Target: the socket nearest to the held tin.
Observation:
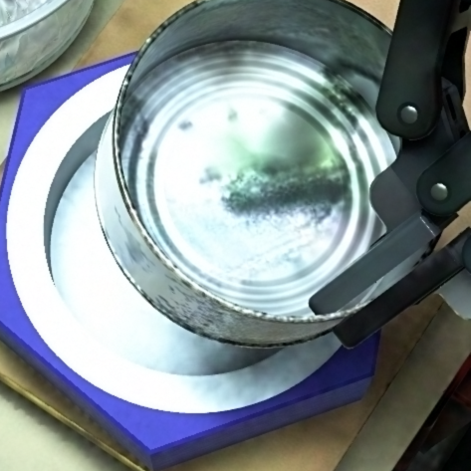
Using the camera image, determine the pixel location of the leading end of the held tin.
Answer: (252, 190)
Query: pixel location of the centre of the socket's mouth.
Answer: (194, 227)
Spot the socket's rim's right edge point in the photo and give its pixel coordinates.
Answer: (345, 232)
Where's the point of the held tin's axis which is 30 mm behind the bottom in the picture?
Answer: (282, 155)
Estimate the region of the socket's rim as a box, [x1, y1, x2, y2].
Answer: [43, 86, 344, 375]
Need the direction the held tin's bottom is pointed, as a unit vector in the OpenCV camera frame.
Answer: [-0.22, 0.26, 0.94]
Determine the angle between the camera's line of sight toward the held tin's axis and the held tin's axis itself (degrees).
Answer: 22 degrees
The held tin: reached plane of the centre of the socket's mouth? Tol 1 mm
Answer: No
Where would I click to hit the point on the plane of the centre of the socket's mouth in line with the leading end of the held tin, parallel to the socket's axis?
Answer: (248, 231)
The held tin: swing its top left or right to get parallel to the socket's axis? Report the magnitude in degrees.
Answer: Left, 12 degrees
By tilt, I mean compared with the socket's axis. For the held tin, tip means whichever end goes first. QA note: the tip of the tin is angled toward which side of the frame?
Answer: Left
